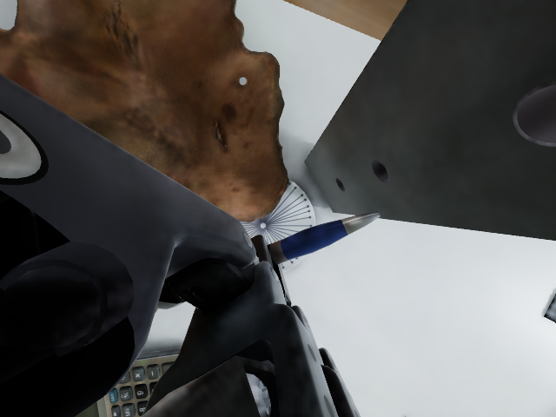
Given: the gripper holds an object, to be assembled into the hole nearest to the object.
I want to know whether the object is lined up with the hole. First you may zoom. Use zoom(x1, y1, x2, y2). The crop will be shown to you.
zoom(310, 110, 470, 270)
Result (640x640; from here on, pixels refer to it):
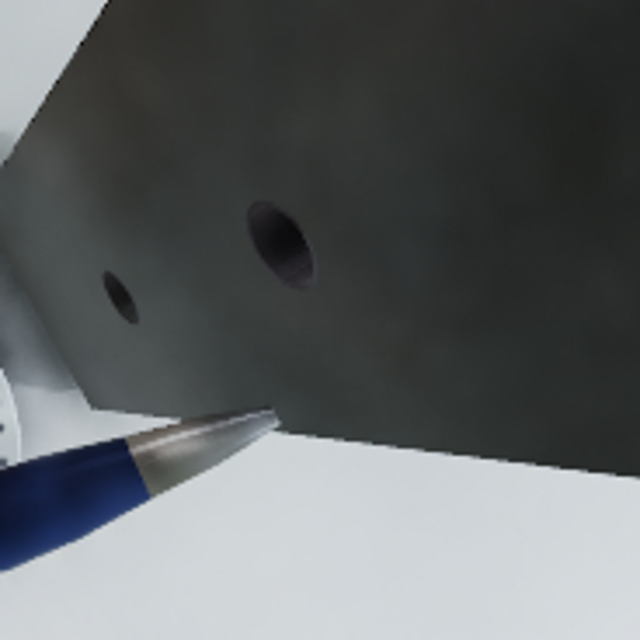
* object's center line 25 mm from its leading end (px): (55, 499)
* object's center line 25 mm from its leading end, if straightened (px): (71, 532)
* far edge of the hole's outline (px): (263, 260)

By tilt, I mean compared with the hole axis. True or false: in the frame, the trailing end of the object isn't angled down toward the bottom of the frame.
True

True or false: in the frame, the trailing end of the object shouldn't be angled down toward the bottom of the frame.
False
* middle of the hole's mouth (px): (280, 246)
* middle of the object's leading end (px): (274, 415)

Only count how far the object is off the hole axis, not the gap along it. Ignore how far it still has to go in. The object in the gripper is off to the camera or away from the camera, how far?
Away from the camera, 3.2 mm.

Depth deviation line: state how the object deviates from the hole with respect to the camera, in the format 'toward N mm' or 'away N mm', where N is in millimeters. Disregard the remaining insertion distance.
away 3.2 mm
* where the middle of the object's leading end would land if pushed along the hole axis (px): (350, 371)

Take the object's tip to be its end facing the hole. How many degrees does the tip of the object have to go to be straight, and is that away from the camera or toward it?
15.9°, away from the camera
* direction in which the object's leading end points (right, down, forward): [0.87, -0.40, -0.29]
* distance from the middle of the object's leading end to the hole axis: 15.4 mm
